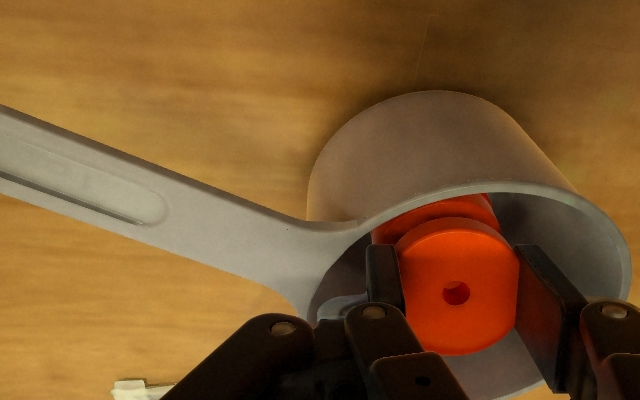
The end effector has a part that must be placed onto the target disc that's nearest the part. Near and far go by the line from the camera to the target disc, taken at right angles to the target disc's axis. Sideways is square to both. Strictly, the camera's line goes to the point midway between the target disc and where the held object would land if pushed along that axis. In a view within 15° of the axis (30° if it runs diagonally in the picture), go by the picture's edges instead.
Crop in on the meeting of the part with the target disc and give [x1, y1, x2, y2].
[310, 150, 520, 360]
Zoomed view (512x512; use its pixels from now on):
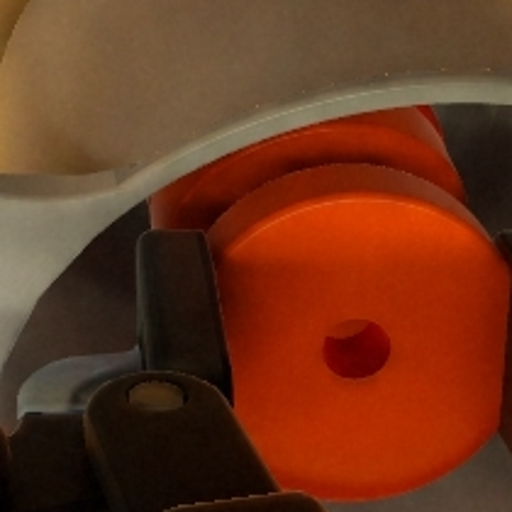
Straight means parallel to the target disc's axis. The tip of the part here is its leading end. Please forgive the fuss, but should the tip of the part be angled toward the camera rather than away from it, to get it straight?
Yes
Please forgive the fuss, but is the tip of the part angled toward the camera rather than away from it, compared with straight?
No
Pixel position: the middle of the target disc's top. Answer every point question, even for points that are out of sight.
(316,250)
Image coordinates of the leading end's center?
(339,314)
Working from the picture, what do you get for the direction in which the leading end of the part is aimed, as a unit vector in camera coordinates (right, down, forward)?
[0.04, -0.32, 0.95]
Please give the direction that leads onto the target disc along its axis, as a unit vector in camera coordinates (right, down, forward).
[-0.08, -0.61, 0.79]
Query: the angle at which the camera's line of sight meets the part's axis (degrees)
28
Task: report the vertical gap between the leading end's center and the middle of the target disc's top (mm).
11
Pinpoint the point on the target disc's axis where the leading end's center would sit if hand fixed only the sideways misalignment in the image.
(338,314)
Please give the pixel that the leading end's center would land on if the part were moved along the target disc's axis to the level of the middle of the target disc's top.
(317,249)
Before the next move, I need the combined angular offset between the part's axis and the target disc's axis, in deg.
20
